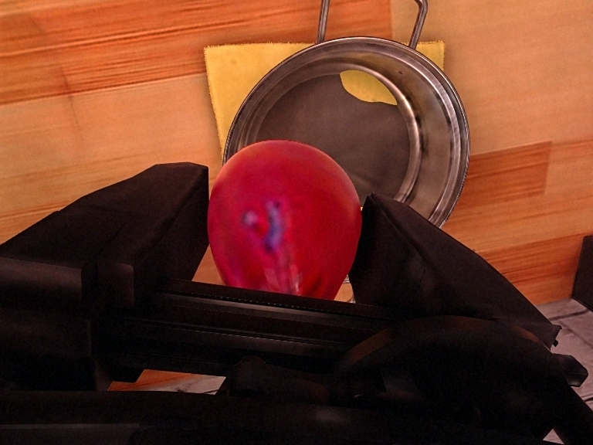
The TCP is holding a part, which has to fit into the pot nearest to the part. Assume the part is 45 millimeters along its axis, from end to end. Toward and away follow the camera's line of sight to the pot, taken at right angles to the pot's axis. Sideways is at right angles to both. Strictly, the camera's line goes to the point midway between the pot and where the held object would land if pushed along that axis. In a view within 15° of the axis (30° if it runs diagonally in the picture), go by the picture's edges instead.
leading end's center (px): [281, 211]
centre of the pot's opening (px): [350, 176]
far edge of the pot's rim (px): [399, 264]
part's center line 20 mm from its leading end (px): [283, 240]
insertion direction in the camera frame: [-0.12, -0.38, 0.92]
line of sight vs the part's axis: 21 degrees
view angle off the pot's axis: 22 degrees
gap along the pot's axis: 0.034 m
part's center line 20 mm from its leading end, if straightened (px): [288, 240]
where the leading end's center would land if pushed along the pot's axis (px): [275, 181]

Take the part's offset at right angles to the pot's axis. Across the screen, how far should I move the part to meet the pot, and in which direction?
26 mm to the right

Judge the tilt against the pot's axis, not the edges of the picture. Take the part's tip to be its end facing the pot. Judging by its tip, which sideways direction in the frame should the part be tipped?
Left

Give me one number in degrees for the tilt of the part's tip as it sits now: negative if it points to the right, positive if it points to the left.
-3°

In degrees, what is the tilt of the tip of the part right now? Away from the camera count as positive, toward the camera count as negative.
+2°

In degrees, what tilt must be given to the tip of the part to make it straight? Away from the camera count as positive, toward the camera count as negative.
-2°
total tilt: 3 degrees
